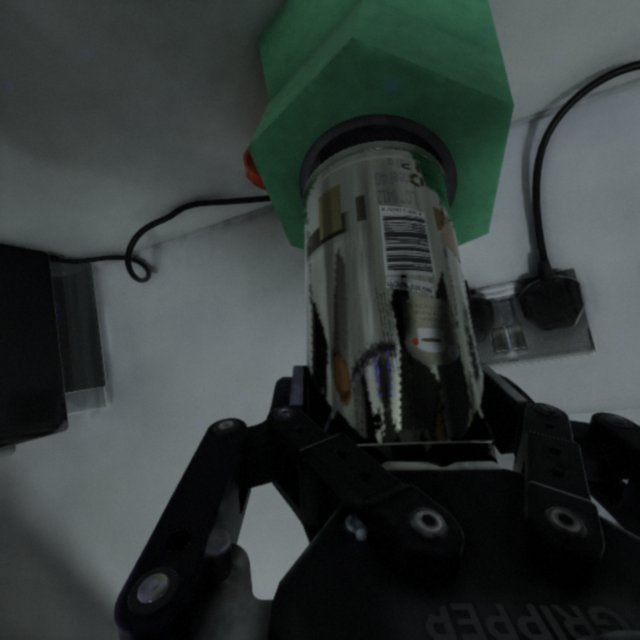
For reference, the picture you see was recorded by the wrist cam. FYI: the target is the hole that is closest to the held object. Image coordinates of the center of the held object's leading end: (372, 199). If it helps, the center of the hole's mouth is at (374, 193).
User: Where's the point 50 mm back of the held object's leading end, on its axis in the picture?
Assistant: (380, 283)
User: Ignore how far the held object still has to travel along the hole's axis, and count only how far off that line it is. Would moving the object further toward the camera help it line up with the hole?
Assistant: No
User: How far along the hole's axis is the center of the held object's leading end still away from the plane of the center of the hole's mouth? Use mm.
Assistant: 14.7 mm
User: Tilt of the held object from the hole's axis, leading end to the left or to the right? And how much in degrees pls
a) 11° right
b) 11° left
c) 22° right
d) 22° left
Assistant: b
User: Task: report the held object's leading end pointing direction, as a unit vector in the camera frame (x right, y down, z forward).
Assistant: [-0.03, -0.93, 0.36]
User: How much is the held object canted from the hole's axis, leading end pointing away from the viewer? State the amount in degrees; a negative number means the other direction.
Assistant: -10
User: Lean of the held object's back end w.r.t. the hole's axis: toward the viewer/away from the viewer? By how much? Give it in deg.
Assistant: away, 10°
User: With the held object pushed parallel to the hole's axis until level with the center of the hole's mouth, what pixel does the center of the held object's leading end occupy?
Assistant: (374, 181)
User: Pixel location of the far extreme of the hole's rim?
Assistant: (368, 242)
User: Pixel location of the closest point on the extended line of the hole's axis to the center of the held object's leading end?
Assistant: (372, 211)
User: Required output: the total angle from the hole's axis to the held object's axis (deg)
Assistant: 15°
